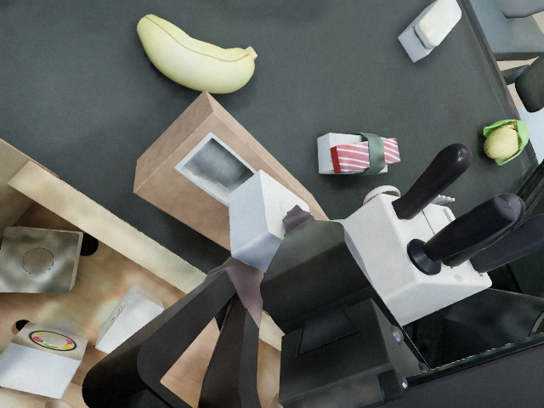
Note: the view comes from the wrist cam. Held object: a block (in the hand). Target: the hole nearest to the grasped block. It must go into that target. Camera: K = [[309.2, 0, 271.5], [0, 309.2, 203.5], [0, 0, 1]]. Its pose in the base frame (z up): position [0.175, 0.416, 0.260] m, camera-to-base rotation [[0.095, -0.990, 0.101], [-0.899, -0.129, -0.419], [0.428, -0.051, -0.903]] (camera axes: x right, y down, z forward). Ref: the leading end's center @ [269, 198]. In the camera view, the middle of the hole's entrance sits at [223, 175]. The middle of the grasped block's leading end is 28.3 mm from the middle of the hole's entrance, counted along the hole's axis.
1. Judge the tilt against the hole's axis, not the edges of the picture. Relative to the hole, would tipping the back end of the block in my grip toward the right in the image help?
Yes

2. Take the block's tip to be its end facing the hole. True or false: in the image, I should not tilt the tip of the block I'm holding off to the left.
False

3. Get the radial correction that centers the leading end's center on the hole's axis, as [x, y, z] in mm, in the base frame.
[-4.7, 18.4, -3.7]

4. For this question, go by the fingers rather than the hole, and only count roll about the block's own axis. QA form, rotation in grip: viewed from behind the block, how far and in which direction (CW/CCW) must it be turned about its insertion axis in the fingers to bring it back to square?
9° CW

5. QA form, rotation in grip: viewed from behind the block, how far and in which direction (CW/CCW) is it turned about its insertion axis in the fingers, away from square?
9° CCW

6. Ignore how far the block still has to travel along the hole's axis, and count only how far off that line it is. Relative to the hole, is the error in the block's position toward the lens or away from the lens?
Away from the lens

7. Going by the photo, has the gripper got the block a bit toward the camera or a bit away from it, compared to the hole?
A bit away from the camera, 6 mm.

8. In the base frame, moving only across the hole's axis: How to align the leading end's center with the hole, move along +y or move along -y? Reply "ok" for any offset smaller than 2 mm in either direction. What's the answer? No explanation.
+y

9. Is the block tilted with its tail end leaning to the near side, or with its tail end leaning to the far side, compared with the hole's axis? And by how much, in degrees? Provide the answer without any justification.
8° to the far side

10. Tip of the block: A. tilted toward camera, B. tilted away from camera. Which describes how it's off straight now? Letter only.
A

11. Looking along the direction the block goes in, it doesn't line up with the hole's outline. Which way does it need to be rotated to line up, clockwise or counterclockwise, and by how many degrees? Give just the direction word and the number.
clockwise 4
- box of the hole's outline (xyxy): [179, 136, 262, 207]
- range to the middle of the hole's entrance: 17.8 cm
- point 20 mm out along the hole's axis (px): [229, 194]
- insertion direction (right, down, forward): [-0.28, -0.57, 0.77]
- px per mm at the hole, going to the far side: 1.5
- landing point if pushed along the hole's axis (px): [256, 171]
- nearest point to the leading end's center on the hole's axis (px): [232, 203]
